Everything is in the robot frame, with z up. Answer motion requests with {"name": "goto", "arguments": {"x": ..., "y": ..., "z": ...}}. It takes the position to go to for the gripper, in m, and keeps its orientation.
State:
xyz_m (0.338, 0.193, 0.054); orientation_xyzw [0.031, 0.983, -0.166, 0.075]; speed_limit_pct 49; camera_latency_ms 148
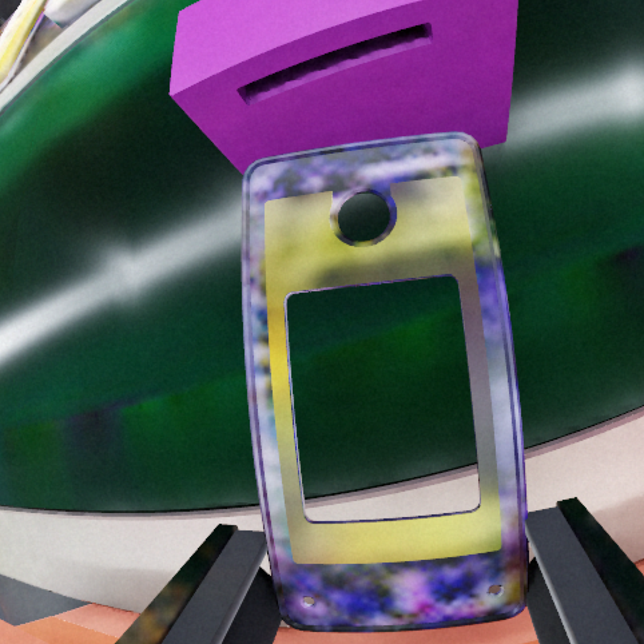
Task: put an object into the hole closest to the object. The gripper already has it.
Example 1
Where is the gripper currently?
(0.338, 0.193, 0.054)
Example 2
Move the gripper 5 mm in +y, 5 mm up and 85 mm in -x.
{"name": "goto", "arguments": {"x": 0.253, "y": 0.198, "z": 0.059}}
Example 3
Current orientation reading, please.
[0.031, 0.983, -0.166, 0.075]
